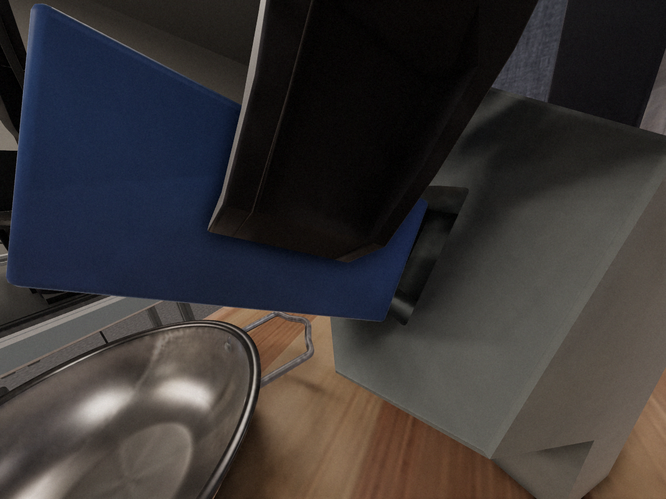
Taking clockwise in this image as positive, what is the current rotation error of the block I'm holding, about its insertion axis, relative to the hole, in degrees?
-2°
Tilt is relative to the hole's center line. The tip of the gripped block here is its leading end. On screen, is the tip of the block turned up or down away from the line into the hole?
up
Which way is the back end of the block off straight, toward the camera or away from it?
Toward the camera, by 4°.
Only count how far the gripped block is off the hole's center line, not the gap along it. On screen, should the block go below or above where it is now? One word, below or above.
above
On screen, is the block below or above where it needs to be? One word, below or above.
below
